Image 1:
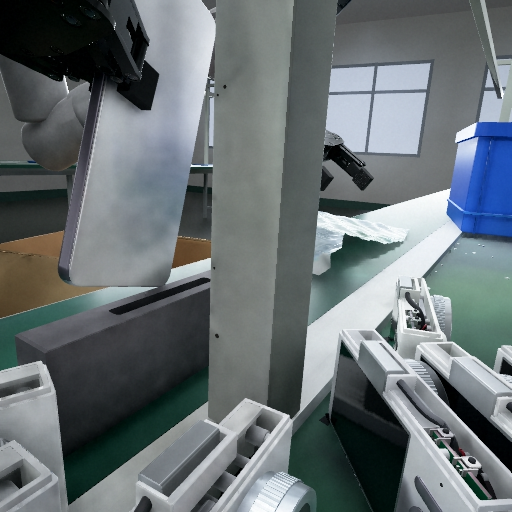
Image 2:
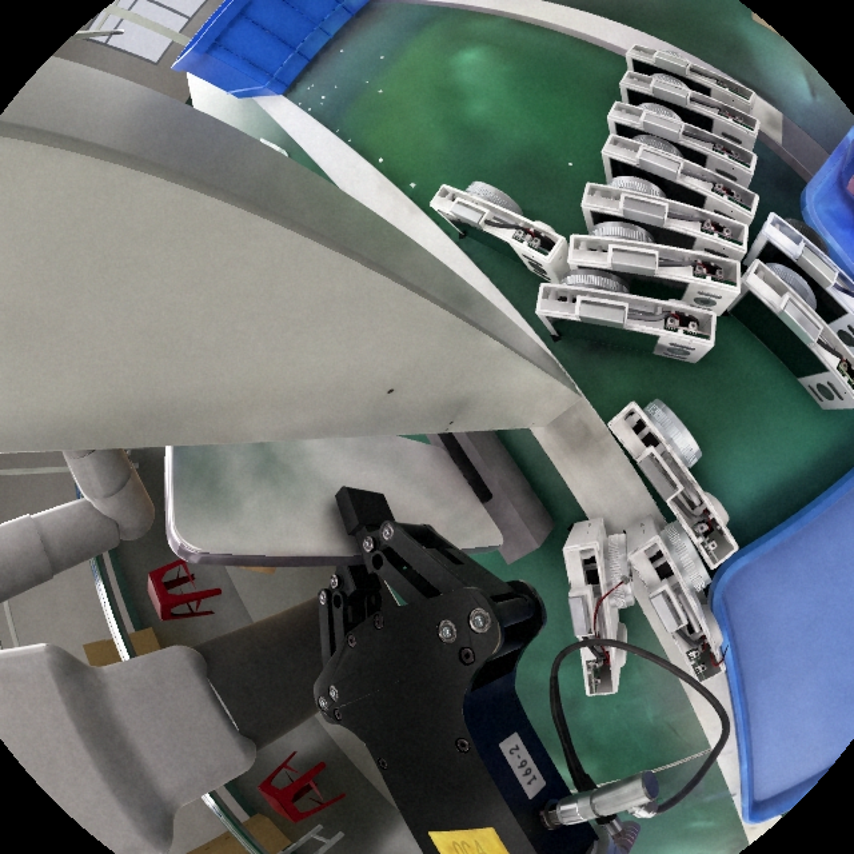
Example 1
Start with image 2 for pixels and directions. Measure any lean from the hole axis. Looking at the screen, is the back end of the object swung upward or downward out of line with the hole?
upward
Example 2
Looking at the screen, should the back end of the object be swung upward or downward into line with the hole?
downward
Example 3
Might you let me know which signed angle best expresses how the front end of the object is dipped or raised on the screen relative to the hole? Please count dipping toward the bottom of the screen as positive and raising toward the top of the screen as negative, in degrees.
+15°
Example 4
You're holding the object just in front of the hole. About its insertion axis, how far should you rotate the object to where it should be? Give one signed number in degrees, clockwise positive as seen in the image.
+9°
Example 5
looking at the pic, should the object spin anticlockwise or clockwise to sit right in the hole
clockwise
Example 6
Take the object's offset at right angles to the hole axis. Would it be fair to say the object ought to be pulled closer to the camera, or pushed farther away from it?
pushed
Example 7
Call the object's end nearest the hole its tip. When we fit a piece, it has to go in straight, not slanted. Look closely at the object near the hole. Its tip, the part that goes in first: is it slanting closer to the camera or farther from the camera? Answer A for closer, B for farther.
A
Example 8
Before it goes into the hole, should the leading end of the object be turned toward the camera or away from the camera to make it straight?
away
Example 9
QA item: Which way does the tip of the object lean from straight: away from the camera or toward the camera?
The tip leans 8° toward the camera.
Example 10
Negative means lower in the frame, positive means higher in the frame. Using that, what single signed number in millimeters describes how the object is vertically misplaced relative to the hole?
-30.6 mm
